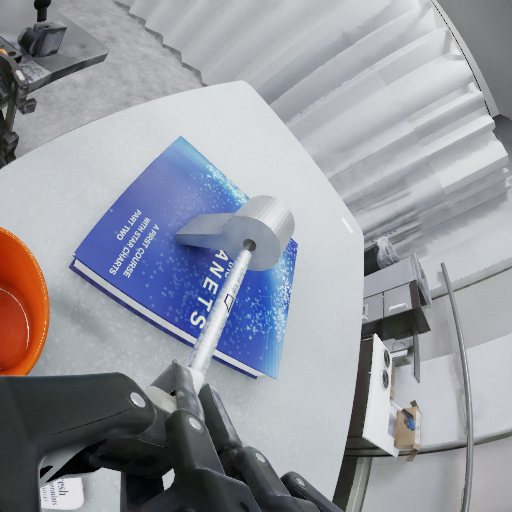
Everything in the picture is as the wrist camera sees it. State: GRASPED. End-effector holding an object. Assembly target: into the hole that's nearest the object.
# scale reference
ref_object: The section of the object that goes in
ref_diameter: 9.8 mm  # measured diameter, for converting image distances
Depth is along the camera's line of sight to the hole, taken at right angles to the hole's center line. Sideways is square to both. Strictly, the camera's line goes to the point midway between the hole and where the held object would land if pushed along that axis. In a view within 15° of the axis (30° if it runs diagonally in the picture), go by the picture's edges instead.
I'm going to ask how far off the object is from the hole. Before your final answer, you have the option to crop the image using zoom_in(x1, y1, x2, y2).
zoom_in(200, 200, 300, 300)
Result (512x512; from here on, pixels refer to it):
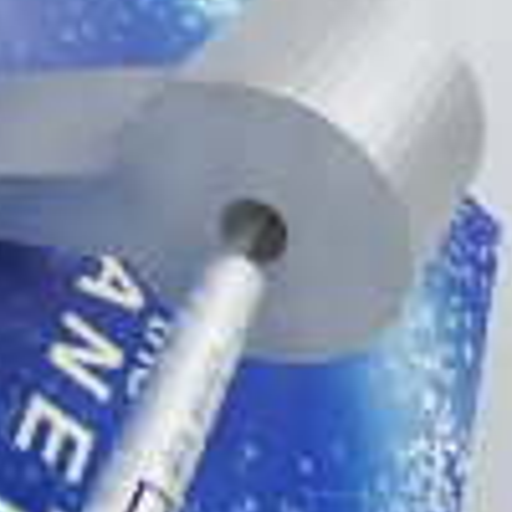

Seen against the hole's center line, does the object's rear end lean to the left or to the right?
right

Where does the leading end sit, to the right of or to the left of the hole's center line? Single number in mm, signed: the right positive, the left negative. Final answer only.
1.6

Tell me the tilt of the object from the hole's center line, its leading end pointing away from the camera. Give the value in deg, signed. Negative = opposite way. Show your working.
If it were straight, the object would be seen about 43° from end-on
It's seen about 36° from end-on
Its rear end leans 43 - 36 = 7° nearer to the camera, so its leading end points further from the camera
Answer: 7

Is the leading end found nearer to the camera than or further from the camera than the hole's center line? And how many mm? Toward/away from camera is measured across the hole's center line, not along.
10.8 mm nearer

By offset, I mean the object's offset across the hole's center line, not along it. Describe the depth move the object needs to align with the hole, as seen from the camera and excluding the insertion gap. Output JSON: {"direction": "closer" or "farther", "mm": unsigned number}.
{"direction": "farther", "mm": 10.8}
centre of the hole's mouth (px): [253, 231]
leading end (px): [230, 281]
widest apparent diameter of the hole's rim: 75 px
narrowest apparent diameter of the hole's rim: 57 px
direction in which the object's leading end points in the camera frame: [0.20, -0.54, 0.82]
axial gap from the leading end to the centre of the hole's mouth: 23.9 mm
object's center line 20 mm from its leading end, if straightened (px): [167, 368]
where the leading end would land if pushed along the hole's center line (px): [294, 193]
